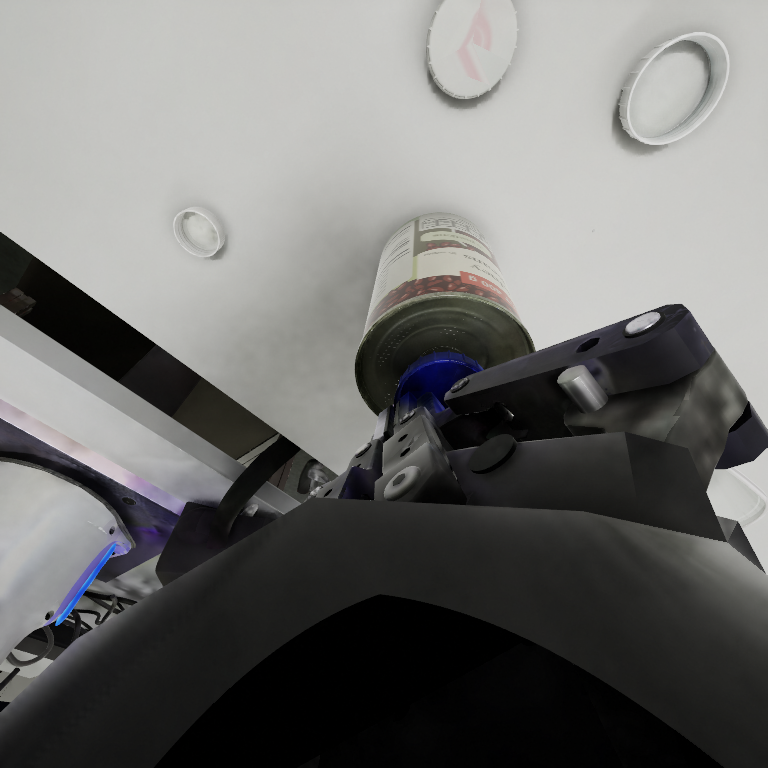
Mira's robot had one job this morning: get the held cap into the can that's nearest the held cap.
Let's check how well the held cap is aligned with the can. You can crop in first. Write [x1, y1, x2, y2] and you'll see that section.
[300, 210, 590, 500]
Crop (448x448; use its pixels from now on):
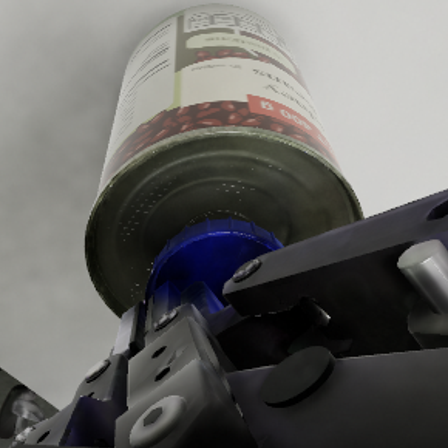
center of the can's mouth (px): (221, 258)
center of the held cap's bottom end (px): (222, 285)
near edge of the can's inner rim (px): (212, 135)
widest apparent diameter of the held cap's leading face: 147 px
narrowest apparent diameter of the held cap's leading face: 130 px
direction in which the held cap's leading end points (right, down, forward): [0.11, -0.42, 0.90]
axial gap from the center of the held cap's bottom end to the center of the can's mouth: 0.0064 m
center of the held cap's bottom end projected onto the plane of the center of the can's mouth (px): (221, 269)
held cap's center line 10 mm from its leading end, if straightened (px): (224, 310)
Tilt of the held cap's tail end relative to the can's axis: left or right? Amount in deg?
0°
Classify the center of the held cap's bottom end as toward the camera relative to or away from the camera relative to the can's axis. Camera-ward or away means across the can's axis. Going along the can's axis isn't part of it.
away
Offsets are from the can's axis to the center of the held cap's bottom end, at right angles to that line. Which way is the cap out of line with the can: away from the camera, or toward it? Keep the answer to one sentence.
It is out of line away from the camera.
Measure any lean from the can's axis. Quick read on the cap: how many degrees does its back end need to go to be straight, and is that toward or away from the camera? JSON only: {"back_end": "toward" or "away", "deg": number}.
{"back_end": "away", "deg": 14}
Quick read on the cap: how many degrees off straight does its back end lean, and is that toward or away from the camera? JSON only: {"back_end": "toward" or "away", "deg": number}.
{"back_end": "toward", "deg": 14}
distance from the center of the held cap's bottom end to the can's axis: 0.0039 m
